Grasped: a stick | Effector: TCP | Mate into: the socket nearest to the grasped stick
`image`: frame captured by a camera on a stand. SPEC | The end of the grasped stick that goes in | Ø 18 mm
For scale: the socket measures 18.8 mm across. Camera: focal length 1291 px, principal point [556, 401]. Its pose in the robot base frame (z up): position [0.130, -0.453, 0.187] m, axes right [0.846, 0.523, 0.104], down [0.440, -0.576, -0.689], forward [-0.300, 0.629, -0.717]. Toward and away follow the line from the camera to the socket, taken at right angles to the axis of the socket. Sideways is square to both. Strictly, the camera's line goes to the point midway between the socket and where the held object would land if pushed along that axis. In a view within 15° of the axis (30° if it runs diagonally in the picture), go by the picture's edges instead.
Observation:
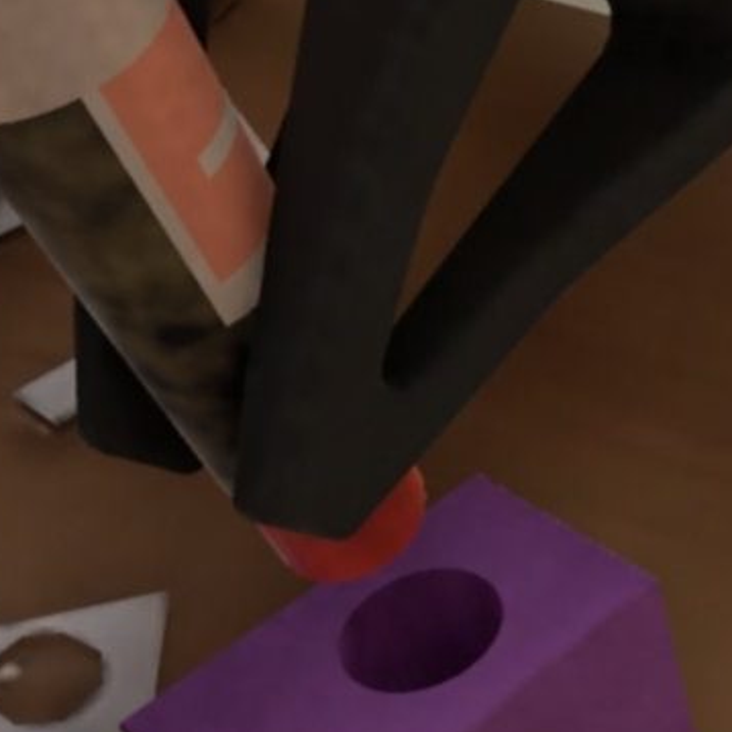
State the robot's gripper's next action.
Swing the stick's rear end 7° right and 14° away from the camera, pivoting on its leading end. Move the stick 0.24 cm right and 0.46 cm toward the camera. Then guide it straight in.
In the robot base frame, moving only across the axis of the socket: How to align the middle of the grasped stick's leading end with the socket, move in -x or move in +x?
+x
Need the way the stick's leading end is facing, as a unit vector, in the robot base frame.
[0.23, 0.24, -0.94]
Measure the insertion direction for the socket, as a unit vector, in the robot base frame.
[0.37, 0.00, -0.93]
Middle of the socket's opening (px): [420, 627]
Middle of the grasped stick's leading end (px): [353, 518]
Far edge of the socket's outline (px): [400, 577]
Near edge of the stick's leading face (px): [378, 576]
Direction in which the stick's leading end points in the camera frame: [0.23, 0.61, 0.76]
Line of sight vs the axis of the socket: 49°
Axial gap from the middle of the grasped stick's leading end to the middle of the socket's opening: 1.39 cm
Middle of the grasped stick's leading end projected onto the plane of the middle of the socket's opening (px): [390, 610]
